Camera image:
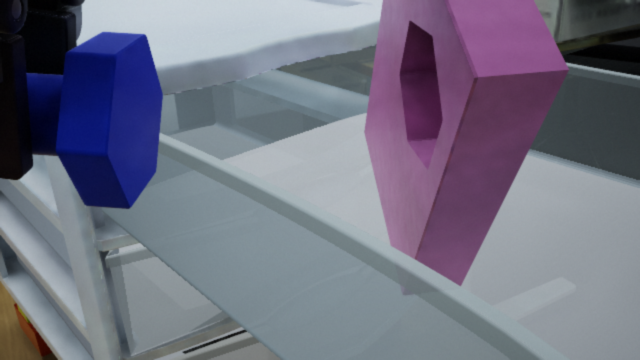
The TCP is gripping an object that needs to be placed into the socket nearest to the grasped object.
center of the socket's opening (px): (418, 94)
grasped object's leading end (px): (138, 120)
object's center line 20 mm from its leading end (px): (68, 116)
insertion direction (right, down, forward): [0.99, -0.10, 0.11]
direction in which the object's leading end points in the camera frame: [1.00, 0.06, -0.02]

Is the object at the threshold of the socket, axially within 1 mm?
no
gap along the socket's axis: 87.5 mm
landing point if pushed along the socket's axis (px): (441, 94)
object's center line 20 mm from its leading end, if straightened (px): (64, 126)

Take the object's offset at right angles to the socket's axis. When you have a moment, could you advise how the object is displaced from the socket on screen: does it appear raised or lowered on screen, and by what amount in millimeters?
Lowered, 0.7 mm

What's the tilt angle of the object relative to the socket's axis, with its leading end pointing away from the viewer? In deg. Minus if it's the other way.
-9

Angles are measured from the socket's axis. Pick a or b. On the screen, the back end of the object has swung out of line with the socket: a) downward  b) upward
b

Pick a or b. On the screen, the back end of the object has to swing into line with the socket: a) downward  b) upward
a

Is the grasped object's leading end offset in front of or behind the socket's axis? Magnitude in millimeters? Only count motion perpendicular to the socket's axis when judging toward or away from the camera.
in front, 24.5 mm

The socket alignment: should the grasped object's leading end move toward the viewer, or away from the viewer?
away
